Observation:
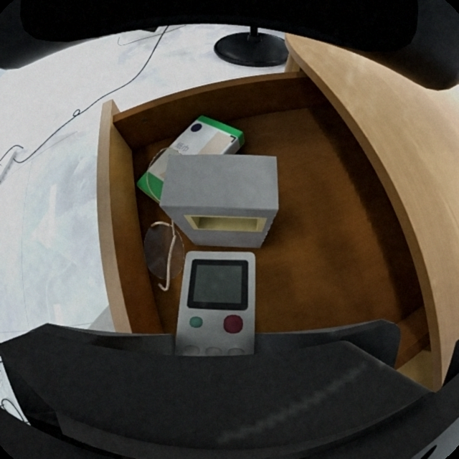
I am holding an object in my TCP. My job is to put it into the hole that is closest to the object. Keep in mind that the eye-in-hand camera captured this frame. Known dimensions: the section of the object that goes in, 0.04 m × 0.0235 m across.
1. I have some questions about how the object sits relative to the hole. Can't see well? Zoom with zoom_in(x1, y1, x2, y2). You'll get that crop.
zoom_in(90, 190, 300, 400)
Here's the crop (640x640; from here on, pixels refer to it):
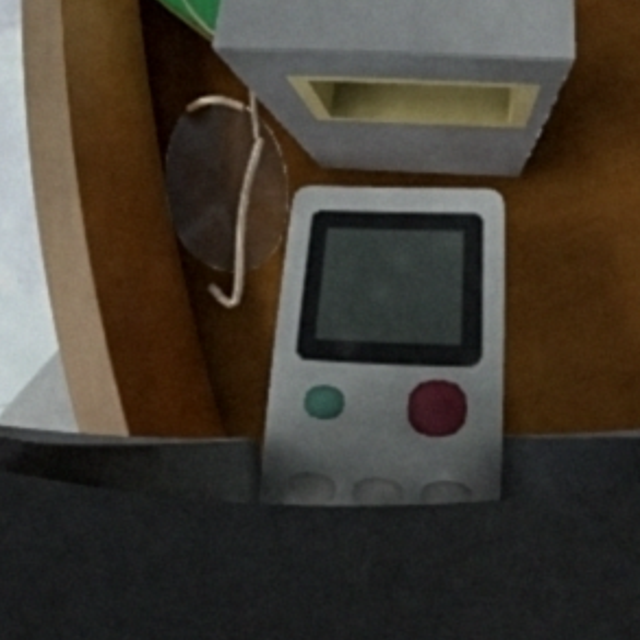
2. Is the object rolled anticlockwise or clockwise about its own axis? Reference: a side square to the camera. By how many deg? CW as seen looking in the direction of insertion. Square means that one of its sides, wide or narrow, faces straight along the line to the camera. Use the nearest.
Anticlockwise, 6°
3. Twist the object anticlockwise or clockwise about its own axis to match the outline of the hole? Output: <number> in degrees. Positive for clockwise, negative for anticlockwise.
+1
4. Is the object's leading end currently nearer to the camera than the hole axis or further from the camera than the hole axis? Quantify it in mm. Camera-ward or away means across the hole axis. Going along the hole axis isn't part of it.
Nearer, 7.9 mm
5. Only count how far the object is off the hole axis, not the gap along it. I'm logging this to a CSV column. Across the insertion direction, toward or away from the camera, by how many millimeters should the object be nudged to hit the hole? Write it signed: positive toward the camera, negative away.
-7.9
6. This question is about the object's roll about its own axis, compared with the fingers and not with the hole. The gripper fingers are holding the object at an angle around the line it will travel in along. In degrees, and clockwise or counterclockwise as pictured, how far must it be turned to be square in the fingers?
7 degrees, clockwise
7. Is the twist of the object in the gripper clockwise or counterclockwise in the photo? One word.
counterclockwise
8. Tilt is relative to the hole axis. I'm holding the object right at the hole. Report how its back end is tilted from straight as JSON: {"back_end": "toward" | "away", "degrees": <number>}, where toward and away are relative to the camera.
{"back_end": "toward", "degrees": 17}
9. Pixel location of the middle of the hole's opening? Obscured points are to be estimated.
[415, 103]
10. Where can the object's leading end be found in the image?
[402, 213]
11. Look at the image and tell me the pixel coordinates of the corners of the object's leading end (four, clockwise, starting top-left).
[297, 185], [501, 189], [496, 236], [320, 233]
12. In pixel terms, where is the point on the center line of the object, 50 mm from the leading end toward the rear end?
[387, 462]
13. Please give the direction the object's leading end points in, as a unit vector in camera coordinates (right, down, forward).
[0.04, -0.84, 0.54]
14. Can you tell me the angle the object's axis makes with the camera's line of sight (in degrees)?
66°
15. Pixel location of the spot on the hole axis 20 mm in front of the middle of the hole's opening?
[410, 191]
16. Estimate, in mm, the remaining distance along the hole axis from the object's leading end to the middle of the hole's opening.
26.1 mm
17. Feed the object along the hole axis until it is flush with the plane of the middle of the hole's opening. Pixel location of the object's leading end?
[410, 92]
